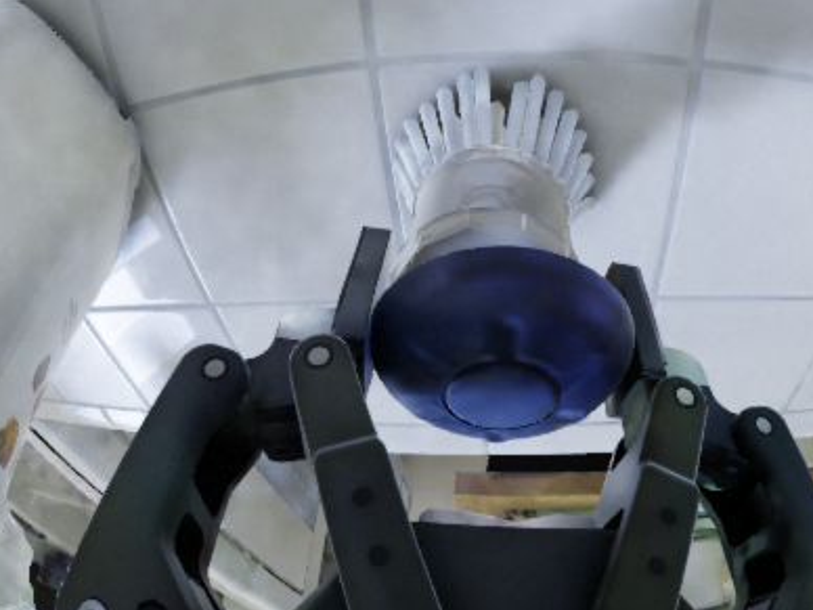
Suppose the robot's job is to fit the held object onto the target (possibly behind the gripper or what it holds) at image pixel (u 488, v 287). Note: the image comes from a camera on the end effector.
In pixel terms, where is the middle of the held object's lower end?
[501, 348]
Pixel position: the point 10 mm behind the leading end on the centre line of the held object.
[501, 384]
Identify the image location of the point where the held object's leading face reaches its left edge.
[370, 344]
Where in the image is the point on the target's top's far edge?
[486, 350]
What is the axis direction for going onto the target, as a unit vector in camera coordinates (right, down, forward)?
[-0.01, -0.70, 0.71]
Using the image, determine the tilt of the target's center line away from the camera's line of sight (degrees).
42
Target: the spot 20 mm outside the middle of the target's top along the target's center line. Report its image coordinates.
[485, 342]
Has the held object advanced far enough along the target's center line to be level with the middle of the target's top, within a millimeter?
no
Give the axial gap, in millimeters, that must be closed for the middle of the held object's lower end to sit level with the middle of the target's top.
29 mm
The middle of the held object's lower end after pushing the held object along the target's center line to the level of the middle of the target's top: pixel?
[503, 266]
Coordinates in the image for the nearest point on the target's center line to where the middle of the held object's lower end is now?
[483, 369]
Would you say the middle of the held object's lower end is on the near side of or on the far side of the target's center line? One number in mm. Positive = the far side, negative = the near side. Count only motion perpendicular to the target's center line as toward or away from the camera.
-8
